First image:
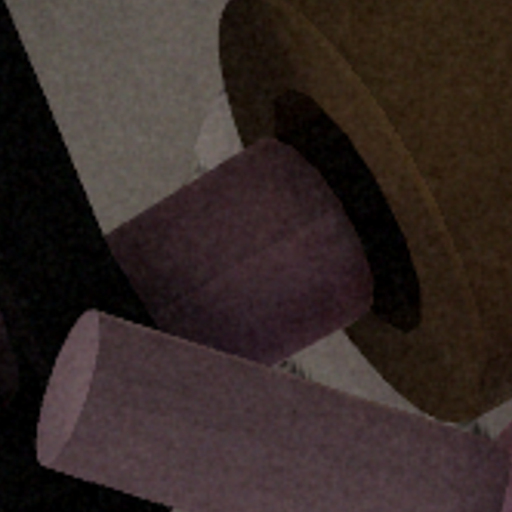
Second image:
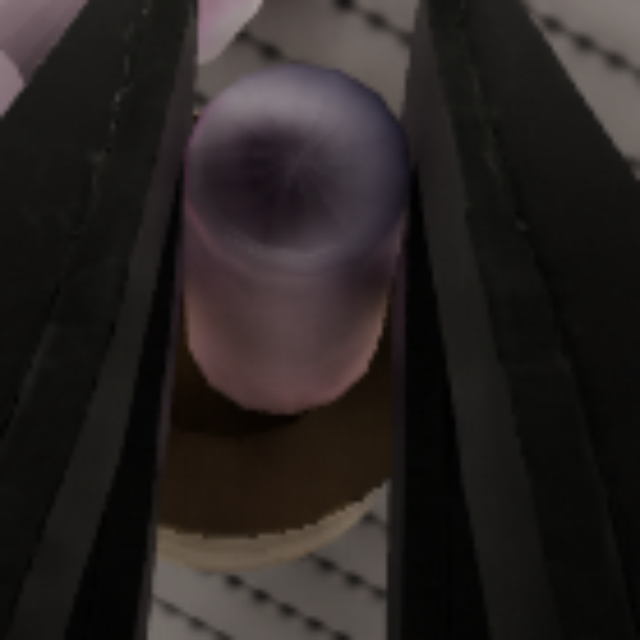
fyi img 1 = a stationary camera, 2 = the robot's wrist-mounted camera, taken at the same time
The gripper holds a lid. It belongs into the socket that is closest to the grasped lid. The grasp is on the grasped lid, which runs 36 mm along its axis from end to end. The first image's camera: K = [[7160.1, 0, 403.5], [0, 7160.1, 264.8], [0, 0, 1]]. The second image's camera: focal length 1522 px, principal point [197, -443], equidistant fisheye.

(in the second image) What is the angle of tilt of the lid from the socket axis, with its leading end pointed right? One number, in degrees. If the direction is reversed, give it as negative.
+0.8
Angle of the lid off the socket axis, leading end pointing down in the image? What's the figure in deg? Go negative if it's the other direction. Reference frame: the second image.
+1.8
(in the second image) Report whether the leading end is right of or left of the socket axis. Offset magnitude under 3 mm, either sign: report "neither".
Right
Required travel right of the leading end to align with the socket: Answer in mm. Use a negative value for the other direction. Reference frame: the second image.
-4.0
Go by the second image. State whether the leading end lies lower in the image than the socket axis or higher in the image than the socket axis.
Lower
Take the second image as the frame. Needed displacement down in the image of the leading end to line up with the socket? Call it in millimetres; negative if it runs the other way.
-1.1
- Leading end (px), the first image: [320, 223]
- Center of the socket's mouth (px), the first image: [346, 210]
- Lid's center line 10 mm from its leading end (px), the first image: [211, 286]
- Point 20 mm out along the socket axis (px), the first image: [120, 333]
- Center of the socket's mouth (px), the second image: [231, 315]
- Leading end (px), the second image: [283, 323]
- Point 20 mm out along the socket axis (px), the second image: [234, 245]
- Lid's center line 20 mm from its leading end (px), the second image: [290, 246]
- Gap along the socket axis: 1.0 mm
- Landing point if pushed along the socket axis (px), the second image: [282, 326]
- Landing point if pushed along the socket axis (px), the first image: [332, 216]
